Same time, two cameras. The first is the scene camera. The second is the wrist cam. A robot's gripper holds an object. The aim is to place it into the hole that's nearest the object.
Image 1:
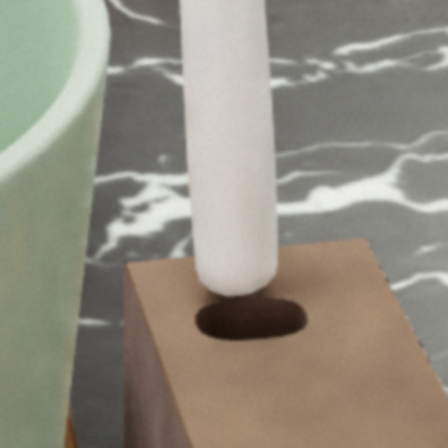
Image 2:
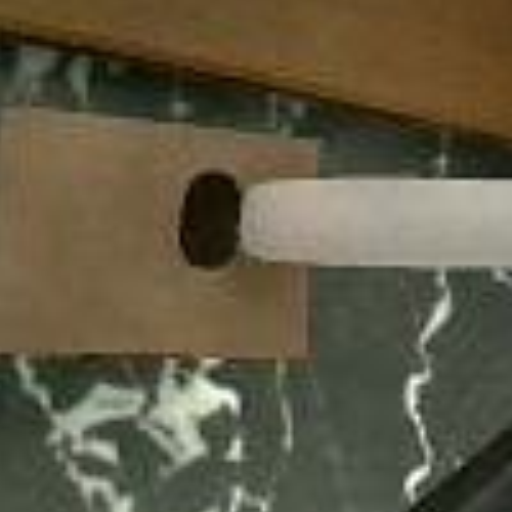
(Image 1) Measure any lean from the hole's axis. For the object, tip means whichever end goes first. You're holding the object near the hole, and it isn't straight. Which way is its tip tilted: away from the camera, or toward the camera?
toward
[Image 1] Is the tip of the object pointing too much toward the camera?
Yes
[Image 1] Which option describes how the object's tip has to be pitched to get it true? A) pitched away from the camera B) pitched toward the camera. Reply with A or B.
A
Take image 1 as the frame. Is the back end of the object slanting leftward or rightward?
It slants leftward.
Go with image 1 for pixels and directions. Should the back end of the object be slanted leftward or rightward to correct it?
It should be slanted rightward.
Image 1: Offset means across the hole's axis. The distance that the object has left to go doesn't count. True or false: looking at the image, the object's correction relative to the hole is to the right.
True
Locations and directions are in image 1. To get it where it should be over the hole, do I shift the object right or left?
right
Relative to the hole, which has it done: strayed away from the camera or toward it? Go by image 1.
away
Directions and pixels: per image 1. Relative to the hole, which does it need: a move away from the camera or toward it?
toward
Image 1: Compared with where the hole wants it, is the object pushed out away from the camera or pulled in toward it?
Pushed out
